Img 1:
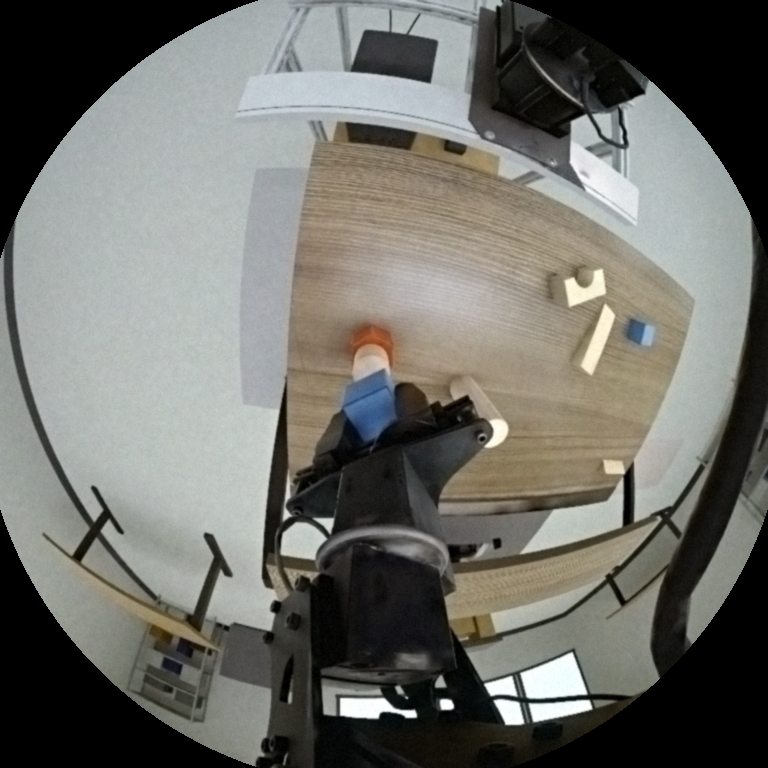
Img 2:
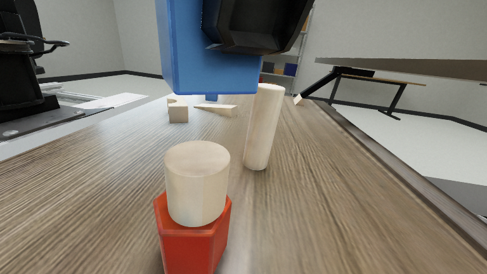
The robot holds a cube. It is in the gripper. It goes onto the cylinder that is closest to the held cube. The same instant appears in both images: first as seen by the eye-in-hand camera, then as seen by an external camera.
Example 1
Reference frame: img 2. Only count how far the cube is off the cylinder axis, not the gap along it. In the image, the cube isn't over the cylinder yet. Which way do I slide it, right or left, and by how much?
Left, 2.9 mm

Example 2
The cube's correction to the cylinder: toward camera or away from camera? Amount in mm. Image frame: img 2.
Toward camera, 1.2 mm.

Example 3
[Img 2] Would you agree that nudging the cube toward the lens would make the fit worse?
No

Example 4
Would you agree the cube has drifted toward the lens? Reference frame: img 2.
No
